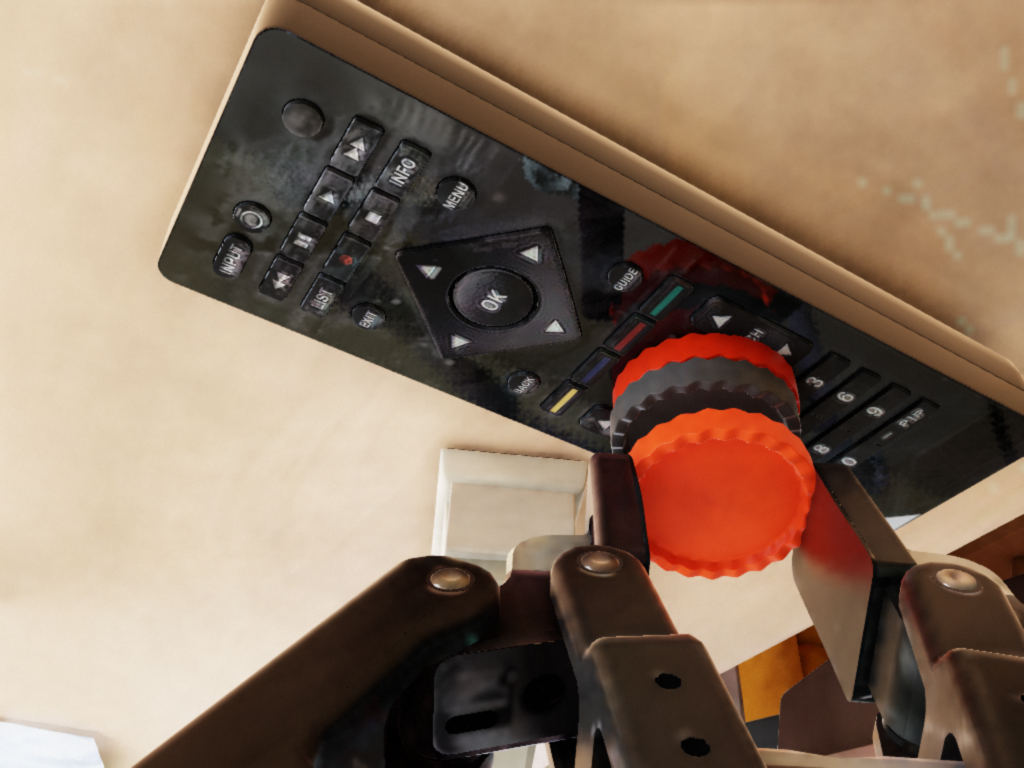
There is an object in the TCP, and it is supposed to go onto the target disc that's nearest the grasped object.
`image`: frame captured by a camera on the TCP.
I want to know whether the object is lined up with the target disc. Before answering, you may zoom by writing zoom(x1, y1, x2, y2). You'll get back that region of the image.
zoom(500, 260, 870, 630)
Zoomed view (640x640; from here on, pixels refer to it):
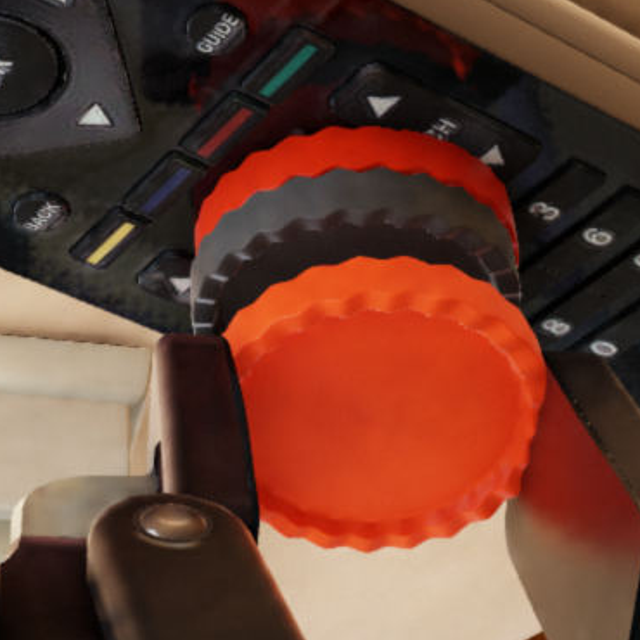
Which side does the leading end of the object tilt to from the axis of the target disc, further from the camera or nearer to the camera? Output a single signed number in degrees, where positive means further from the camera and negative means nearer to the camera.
14
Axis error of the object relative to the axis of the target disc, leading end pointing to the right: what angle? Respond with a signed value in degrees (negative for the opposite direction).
-2
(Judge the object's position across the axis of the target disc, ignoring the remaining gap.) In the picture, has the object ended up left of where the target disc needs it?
No
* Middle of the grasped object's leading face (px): (370, 388)
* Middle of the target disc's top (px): (354, 319)
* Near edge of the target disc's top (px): (342, 213)
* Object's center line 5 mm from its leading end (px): (376, 422)
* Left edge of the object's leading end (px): (202, 407)
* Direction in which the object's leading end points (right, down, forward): [0.05, -0.58, 0.82]
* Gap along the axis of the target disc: 8.7 mm
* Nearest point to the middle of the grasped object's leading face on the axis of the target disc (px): (362, 389)
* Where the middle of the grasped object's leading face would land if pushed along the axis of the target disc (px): (362, 317)
